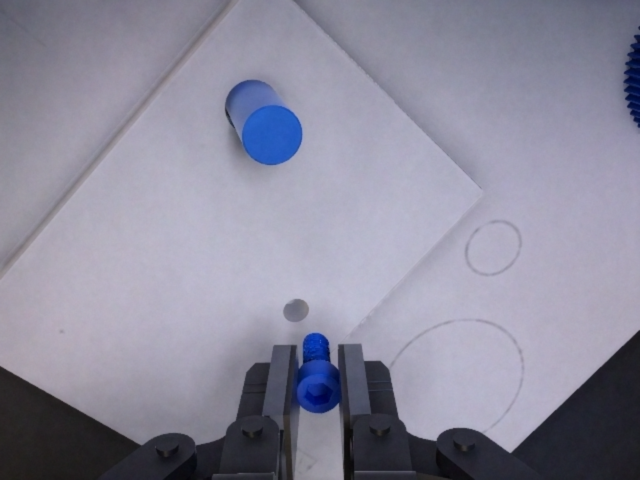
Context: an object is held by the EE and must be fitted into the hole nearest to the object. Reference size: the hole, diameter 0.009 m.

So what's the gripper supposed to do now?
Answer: Swing the object's rear end 9° right and 6° farther from the camera, pivoting on its leading end. Move the object 1.8 mm left and 2.0 mm farther from the camera. Then guide it straight in.
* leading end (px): [315, 344]
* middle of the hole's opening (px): [296, 310]
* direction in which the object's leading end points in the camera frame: [-0.04, -0.35, 0.94]
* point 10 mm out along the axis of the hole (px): [301, 324]
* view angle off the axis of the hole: 30°
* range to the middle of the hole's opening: 24.9 cm
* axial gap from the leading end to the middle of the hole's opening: 27.2 mm
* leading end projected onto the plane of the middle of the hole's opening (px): [299, 304]
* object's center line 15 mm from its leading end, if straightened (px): [326, 370]
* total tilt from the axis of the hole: 11°
